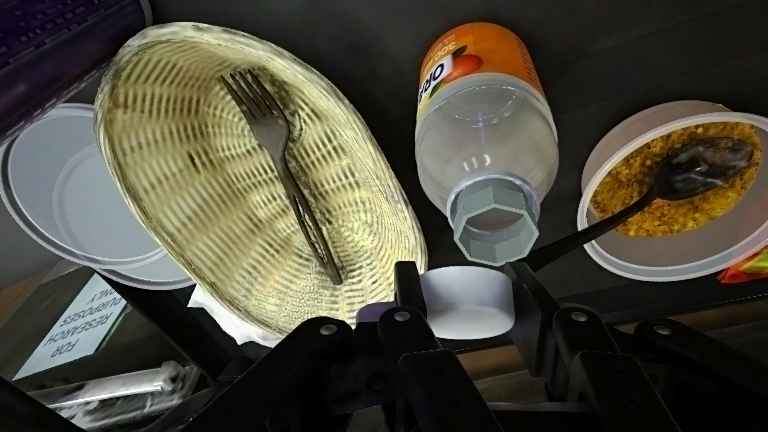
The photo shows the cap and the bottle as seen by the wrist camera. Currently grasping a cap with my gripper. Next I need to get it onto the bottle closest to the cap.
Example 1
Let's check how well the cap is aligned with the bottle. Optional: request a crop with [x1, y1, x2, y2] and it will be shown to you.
[380, 140, 630, 390]
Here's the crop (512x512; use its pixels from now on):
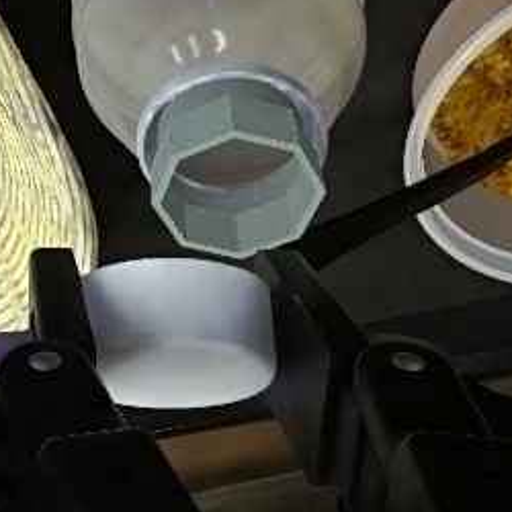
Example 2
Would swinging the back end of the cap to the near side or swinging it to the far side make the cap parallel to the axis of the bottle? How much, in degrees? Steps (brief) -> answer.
If it were straight, the cap would be seen about 47° from end-on
It's seen about 68° from end-on
Its back end leans 68 - 47 = 21° to the far side, so its leading end points to the near side
=> Near side, 21°
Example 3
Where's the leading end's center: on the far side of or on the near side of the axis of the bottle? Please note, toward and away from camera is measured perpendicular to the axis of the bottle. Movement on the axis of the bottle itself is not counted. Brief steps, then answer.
Leading end at x=166, y=298, bottle at x=238, y=198
Gap along the axis ≈ 12.9 mm
Pushed straight on, it lands at x=163, y=245
Its miss has a component of 39.5 px to the far side
Scale that way ≈ 4.28 px/mm
Offset = 39.5 / 4.28 = 9.2 mm
=> Far side
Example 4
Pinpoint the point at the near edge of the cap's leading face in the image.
x=156, y=257
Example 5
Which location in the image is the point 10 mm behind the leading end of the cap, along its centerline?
x=168, y=356
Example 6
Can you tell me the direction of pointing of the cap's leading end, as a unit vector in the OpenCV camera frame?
[0.05, -0.87, 0.50]
